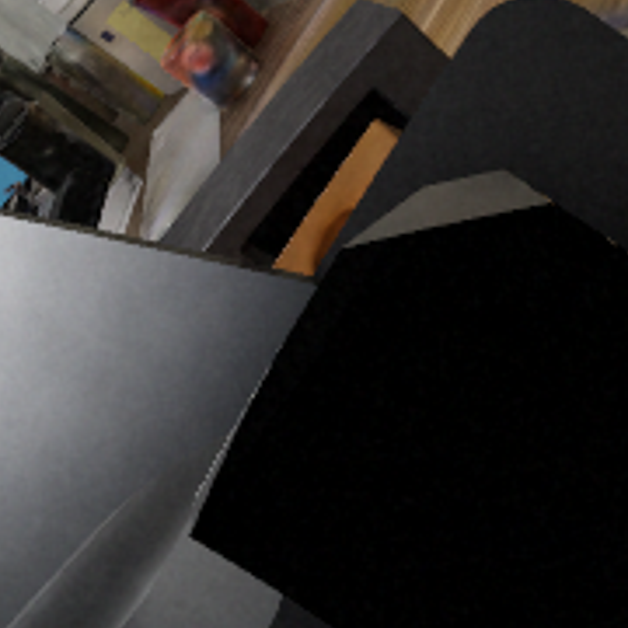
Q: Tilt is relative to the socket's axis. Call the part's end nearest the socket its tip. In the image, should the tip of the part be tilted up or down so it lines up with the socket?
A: down
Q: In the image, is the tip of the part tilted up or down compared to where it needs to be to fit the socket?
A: up
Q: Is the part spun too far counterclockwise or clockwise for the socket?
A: Counterclockwise
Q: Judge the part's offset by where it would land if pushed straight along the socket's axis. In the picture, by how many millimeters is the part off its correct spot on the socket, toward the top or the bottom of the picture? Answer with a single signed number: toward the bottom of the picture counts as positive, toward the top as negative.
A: +3 mm
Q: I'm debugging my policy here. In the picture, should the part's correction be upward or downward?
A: Upward
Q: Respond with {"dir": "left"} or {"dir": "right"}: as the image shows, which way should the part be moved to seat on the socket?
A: {"dir": "left"}
